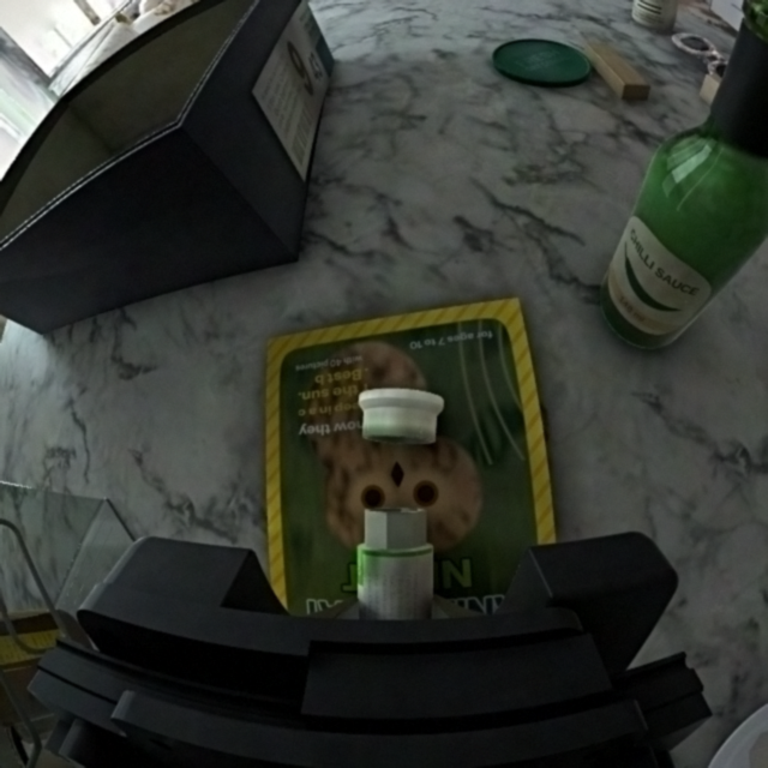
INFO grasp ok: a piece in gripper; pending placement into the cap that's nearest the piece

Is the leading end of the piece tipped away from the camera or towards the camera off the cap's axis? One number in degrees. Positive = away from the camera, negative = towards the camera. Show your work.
Leading end at x=395, y=509
30 mm back along its center line: x=395, y=585
If it were straight, that would be at x=389, y=585
The difference has a component of 0.0 px towards the camera
At about 0.65 px/mm, that's 0.0 / 0.65 = 0.0 mm
Its tail end leans asin(0.0 / 30) = 0° that way
=> 0
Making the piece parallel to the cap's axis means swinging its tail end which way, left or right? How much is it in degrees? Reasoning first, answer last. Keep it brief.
Leading end at x=395, y=509
30 mm back along its center line: x=395, y=585
If it were straight, that would be at x=389, y=585
The difference has a component of 5.9 px right
At about 2.63 px/mm, that's 5.9 / 2.63 = 2.2 mm
Its tail end leans asin(2.2 / 30) = 4° that way, so its leading end points left
=> left, 4°
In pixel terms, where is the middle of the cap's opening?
x=398, y=440
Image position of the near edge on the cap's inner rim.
x=398, y=436
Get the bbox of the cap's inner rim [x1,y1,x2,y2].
[366, 435, 430, 443]
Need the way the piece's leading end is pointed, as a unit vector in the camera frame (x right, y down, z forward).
[0.00, -0.97, 0.24]
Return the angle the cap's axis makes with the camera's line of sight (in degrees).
84°
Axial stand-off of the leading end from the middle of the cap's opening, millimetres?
27.3 mm
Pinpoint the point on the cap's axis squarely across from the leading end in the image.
x=393, y=509
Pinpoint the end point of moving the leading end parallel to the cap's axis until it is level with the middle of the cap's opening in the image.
x=400, y=438
